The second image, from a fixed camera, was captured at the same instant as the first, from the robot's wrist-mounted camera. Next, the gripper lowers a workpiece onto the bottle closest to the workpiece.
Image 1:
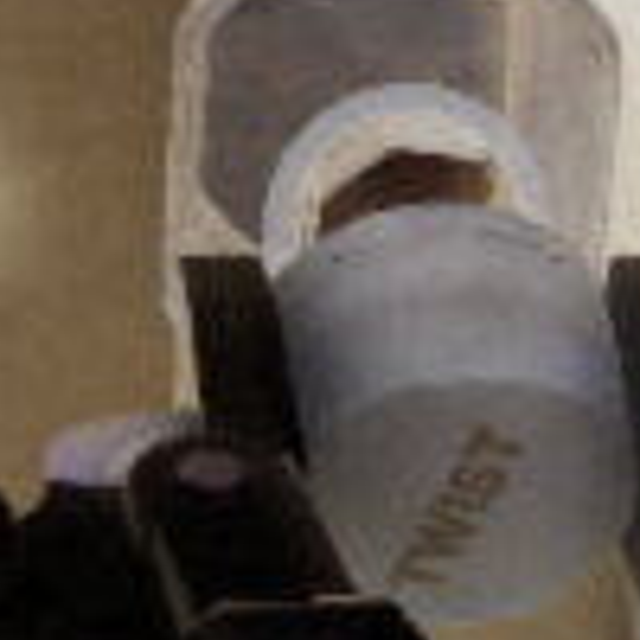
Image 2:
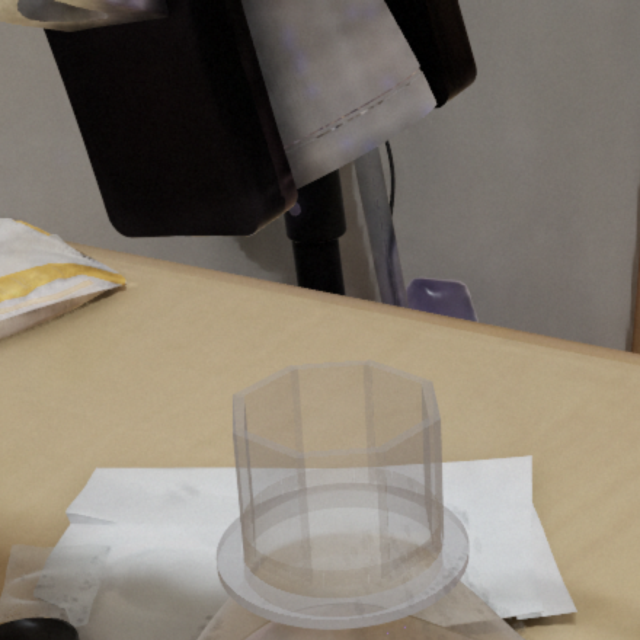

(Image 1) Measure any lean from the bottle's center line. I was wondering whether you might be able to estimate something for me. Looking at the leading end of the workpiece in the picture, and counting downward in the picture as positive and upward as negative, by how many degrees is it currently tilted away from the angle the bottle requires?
-26°
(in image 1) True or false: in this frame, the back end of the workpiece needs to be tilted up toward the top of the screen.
True
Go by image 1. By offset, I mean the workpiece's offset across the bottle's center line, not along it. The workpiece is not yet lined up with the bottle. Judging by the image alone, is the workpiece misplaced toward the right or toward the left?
Toward the left
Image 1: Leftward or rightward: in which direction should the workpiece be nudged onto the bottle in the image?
Rightward
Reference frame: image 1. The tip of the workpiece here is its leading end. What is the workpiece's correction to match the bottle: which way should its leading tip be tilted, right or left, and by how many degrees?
Right, 4 degrees
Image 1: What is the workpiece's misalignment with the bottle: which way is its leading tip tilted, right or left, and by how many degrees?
Left, 4 degrees
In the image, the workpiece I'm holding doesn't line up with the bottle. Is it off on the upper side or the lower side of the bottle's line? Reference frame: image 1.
lower
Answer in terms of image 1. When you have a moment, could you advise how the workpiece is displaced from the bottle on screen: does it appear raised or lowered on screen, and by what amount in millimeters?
Lowered, 2 mm
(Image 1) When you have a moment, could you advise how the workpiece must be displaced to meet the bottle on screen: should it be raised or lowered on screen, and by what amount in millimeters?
Raised, 2 mm
